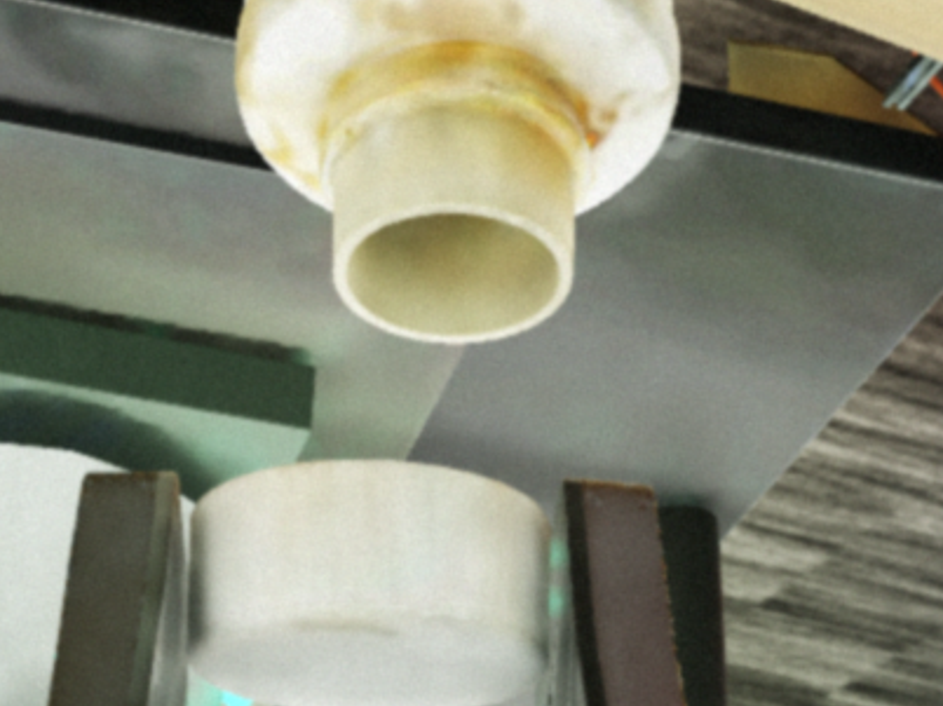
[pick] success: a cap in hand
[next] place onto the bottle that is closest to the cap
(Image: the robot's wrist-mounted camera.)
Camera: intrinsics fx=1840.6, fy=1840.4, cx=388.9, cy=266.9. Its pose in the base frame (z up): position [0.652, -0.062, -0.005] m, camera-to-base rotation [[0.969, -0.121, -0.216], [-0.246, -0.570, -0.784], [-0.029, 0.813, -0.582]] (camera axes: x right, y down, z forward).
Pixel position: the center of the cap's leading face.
x=370, y=523

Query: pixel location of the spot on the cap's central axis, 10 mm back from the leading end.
x=367, y=654

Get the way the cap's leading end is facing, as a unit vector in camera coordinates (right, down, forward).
[0.02, -0.88, 0.47]

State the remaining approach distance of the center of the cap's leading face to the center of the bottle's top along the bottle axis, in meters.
0.029 m

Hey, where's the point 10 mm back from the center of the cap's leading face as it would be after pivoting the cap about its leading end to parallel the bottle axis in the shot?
x=365, y=647

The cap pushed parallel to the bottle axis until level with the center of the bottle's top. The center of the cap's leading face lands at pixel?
x=382, y=212

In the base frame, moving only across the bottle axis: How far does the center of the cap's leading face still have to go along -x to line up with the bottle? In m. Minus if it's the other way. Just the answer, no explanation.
-0.004

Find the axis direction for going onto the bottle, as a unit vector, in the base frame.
[0.00, 0.00, -1.00]

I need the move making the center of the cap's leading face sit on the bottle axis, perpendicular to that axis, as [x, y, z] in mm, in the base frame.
[3.7, -10.8, 0.0]

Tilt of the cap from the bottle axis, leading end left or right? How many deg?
left, 0.5°

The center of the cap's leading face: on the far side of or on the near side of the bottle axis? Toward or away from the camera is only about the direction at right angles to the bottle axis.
near side

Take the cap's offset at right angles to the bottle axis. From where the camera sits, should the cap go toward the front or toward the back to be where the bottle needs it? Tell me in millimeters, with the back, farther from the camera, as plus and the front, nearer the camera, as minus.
+10 mm

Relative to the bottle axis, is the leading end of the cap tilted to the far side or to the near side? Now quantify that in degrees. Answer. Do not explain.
near side, 7.5°
